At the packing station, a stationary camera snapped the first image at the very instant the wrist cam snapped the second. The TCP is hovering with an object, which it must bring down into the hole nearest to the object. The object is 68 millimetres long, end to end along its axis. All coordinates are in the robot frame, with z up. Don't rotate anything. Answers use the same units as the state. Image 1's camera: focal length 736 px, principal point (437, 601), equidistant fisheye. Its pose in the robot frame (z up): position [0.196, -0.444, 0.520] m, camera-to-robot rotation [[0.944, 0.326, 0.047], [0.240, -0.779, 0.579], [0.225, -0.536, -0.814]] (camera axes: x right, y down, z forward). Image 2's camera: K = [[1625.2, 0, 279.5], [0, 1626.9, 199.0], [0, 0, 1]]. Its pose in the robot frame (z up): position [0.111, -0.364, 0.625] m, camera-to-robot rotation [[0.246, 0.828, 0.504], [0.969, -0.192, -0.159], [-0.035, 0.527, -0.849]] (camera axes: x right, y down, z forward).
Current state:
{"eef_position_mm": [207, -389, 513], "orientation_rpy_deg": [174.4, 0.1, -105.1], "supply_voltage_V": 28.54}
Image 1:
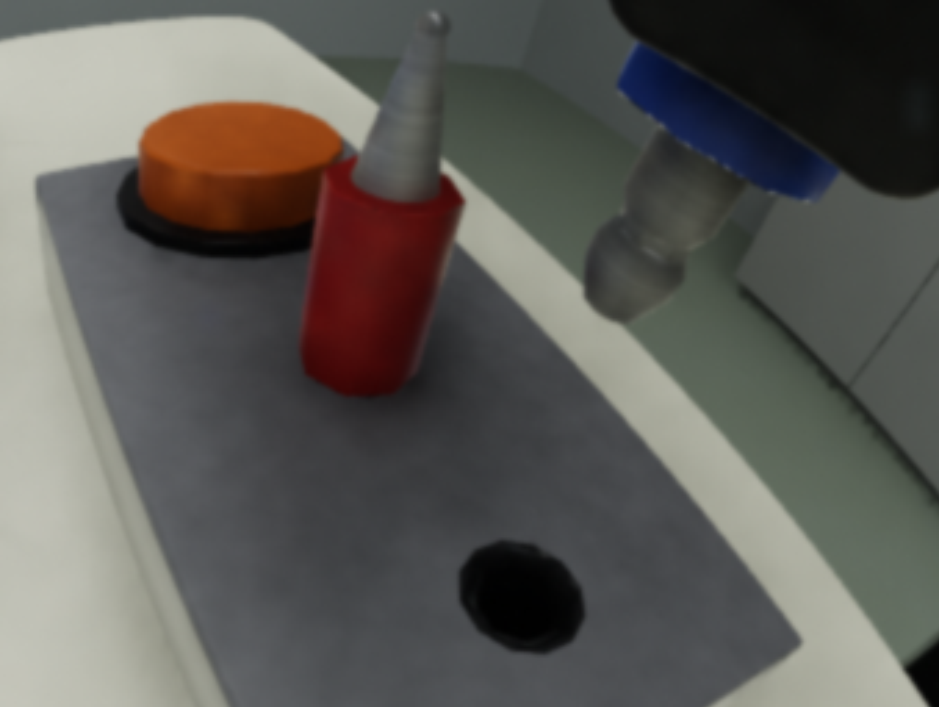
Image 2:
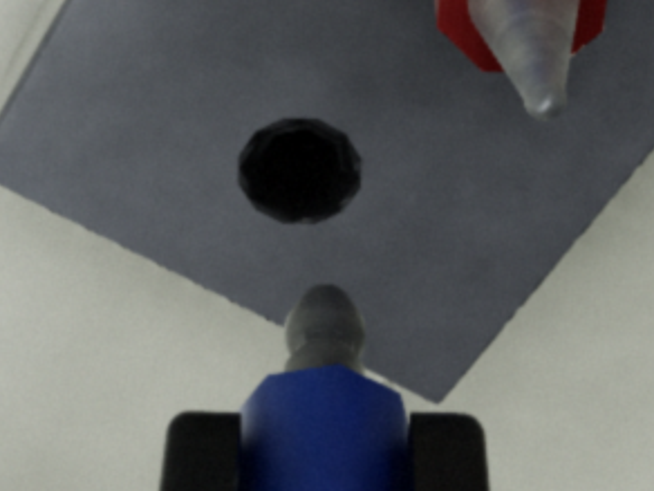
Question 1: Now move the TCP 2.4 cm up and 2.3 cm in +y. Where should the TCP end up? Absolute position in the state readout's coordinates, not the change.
[207, -366, 537]
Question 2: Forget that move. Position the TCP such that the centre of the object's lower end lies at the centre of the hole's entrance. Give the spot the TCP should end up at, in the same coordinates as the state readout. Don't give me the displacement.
[212, -394, 478]
